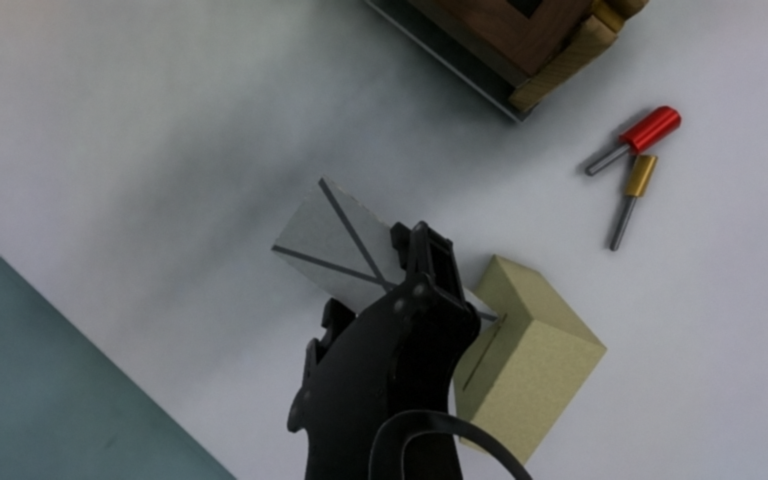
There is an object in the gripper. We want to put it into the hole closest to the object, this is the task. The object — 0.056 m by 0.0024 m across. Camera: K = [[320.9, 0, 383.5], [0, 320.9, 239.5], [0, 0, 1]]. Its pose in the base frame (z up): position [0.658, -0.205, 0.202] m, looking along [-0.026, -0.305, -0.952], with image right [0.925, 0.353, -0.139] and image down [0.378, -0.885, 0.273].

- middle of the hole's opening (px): (483, 353)
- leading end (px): (466, 345)
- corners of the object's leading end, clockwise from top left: (434, 369), (500, 315), (501, 317), (434, 372)
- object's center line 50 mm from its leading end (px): (401, 295)
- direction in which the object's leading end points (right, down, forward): [0.78, 0.61, 0.12]
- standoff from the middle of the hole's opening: 9.8 mm
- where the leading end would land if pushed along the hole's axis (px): (481, 351)

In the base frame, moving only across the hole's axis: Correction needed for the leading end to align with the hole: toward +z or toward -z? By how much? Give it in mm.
+z, 4.6 mm

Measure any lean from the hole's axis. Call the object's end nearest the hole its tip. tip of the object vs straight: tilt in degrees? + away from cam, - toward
+11.9°

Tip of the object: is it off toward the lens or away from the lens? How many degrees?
Away from the lens, 11.9°

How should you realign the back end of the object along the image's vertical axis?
Tilt it down

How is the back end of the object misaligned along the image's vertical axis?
Tilted up

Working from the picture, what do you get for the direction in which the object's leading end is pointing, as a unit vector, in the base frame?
[0.95, -0.31, -0.06]

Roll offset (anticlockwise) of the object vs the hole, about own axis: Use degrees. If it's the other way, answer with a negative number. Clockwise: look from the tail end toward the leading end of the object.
-4.6

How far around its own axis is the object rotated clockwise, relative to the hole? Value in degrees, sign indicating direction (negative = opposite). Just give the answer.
4.6

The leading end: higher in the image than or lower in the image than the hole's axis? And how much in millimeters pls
higher, 0.6 mm

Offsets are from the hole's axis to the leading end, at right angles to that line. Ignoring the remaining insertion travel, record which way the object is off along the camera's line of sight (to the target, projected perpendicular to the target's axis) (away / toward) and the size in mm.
Away, 4.9 mm

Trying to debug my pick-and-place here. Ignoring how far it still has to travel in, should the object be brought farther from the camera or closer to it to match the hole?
Closer

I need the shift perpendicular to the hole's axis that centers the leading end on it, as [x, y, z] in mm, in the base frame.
[0.0, 1.8, 4.6]
